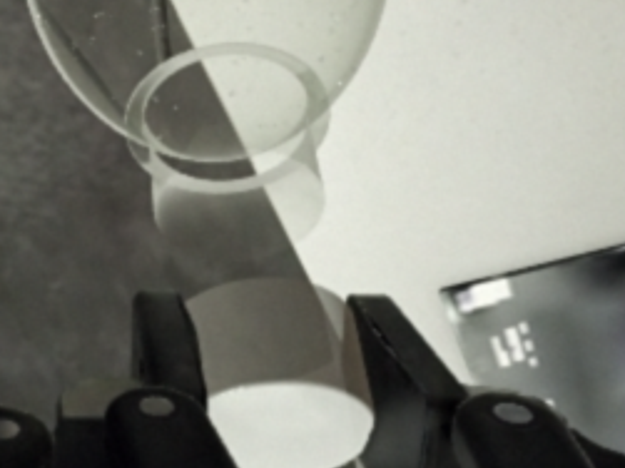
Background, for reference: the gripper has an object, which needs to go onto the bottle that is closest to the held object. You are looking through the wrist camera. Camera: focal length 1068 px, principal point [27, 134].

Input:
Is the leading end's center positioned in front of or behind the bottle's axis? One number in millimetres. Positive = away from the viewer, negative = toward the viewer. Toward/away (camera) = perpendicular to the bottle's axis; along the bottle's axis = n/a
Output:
+19.6

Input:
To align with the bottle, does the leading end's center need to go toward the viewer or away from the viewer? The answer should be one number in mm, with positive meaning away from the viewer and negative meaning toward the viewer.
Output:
-19.6

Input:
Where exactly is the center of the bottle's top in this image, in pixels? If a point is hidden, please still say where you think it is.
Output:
[227, 127]

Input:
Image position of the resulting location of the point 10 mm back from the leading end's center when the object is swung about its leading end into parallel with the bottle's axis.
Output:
[267, 389]

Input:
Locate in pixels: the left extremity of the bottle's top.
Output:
[126, 142]

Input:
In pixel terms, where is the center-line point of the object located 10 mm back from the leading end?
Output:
[267, 389]

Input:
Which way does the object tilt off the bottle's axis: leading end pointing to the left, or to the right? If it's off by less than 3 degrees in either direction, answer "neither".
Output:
neither

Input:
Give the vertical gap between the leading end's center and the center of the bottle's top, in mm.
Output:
26.9

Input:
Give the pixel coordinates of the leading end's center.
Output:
[259, 334]

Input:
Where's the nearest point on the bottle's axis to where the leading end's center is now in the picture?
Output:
[246, 258]

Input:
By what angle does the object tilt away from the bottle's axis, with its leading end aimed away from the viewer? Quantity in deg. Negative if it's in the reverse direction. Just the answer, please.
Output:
-1

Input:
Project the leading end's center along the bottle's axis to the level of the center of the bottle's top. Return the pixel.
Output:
[240, 205]
